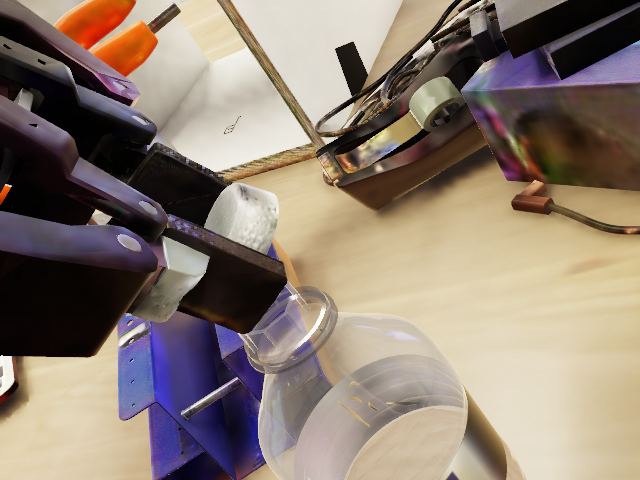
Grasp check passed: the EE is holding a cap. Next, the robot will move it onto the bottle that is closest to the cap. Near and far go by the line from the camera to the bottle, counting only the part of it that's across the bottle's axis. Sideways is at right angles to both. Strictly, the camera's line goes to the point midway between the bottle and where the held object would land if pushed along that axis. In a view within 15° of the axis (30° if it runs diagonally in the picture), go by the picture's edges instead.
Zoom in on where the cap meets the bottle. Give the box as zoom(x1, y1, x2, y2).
zoom(130, 120, 400, 390)
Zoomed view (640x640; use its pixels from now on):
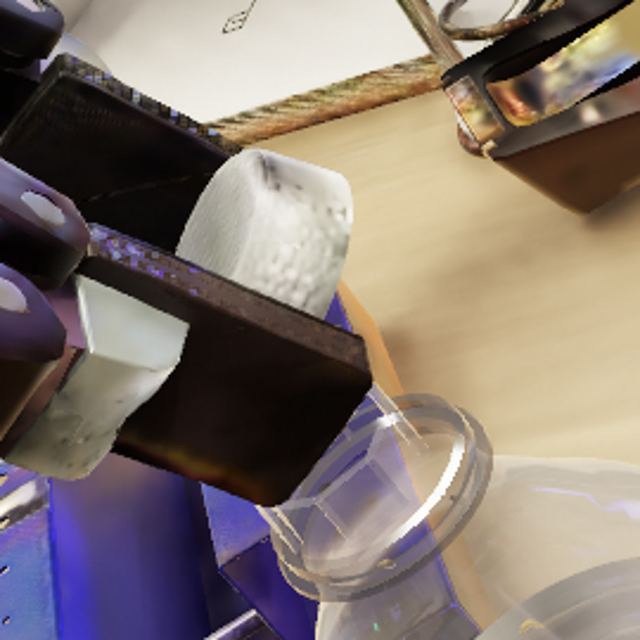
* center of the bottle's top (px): (317, 444)
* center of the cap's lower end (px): (296, 277)
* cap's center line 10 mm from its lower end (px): (220, 249)
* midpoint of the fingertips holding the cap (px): (302, 343)
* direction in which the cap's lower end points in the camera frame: [0.84, 0.32, 0.43]
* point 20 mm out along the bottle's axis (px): (220, 327)

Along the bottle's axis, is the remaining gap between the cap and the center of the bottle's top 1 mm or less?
no
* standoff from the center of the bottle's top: 14.8 mm
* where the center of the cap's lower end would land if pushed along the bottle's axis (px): (362, 362)

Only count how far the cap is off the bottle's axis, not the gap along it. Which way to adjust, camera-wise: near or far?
Near.

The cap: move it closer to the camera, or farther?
Closer

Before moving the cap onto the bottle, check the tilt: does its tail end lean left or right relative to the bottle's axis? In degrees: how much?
left, 29.3°

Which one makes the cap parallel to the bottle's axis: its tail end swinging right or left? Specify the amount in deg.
right, 29.3°

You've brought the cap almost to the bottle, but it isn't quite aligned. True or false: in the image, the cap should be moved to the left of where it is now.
True

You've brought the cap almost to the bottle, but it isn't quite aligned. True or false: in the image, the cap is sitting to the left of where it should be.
False
